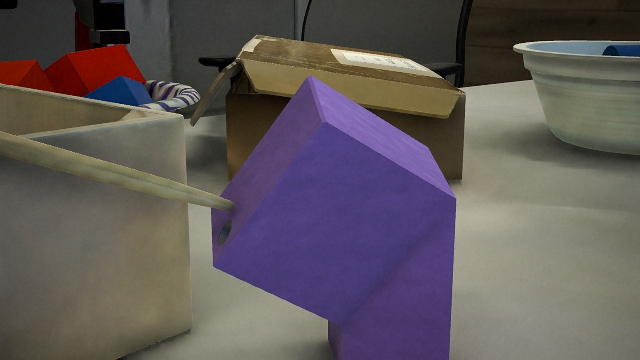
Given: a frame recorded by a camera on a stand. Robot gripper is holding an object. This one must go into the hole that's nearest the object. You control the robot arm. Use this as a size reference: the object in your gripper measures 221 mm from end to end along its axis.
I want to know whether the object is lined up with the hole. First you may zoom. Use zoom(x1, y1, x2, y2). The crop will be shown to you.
zoom(110, 120, 280, 290)
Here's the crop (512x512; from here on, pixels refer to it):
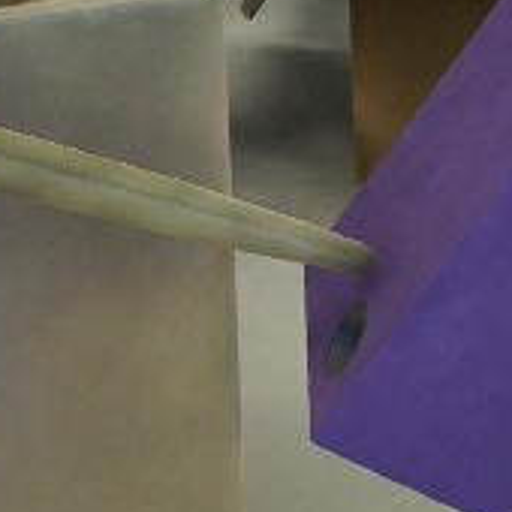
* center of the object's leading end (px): [369, 261]
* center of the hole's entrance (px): [346, 340]
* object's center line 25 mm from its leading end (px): [54, 174]
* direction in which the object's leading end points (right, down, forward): [0.88, 0.27, 0.38]
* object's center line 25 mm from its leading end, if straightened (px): [80, 115]
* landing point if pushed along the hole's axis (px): [382, 267]
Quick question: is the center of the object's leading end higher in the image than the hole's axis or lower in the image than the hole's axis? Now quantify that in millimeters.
higher, 6.3 mm
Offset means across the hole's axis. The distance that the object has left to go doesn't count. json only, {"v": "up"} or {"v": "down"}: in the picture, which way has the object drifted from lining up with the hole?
{"v": "up"}
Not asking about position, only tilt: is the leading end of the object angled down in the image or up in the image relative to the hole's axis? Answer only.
up
